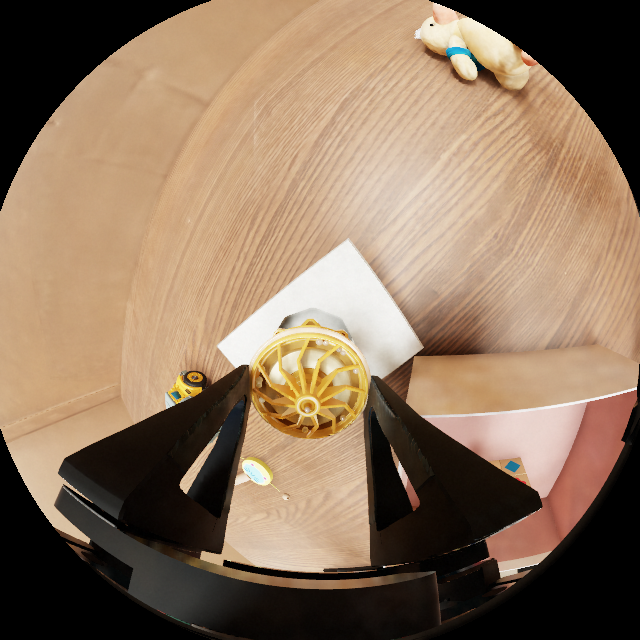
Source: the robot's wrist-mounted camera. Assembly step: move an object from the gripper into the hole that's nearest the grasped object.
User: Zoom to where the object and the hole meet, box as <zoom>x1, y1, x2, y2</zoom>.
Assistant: <zoom>220, 280, 410, 470</zoom>
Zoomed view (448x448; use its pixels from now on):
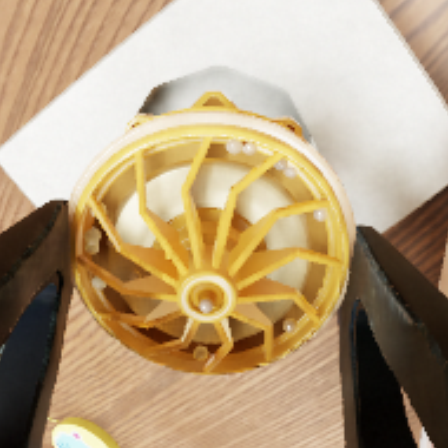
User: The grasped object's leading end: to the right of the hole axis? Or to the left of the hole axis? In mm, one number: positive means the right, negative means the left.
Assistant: 0
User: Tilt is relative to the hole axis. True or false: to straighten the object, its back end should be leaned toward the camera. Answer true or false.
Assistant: false
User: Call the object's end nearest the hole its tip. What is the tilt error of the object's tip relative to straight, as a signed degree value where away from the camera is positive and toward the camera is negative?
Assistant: +3°
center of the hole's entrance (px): (217, 164)
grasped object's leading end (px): (212, 209)
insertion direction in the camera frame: [-0.01, -0.21, 0.98]
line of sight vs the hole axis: 20 degrees
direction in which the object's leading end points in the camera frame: [0.00, -0.17, 0.99]
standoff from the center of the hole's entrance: 29 mm
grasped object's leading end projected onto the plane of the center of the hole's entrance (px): (216, 164)
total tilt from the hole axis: 3 degrees
